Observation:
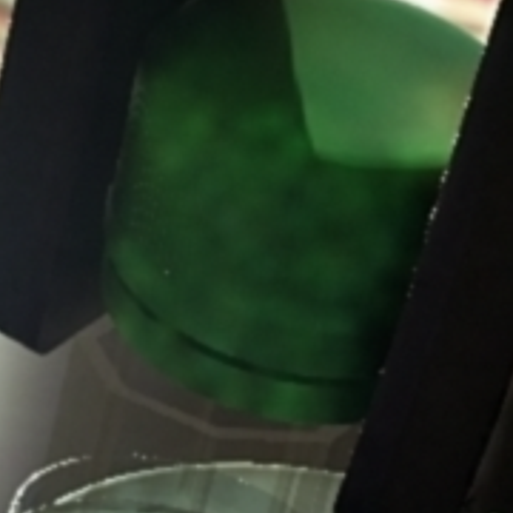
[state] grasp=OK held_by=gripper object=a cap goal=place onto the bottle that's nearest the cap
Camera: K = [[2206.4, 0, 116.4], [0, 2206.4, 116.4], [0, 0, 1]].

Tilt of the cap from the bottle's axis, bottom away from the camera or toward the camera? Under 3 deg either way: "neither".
Away
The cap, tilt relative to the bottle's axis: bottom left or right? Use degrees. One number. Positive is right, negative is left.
1
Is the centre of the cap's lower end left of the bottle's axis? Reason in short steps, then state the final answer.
Bottom at [283, 304], bottle at [224, 369]
Gap along the axis ≈ 5.6 mm
Pushed straight on, it lands at [264, 377]
Its miss has a component of 41.0 px right
Scale that way ≈ 14.78 px/mm
Offset = 41.0 / 14.78 = 2.8 mm
So: No
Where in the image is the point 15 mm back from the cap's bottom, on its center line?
[330, 117]
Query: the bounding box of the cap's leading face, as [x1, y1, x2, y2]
[99, 196, 465, 426]
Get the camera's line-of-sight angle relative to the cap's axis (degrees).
54 deg
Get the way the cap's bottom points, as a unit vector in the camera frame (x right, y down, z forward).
[-0.16, 0.84, 0.53]
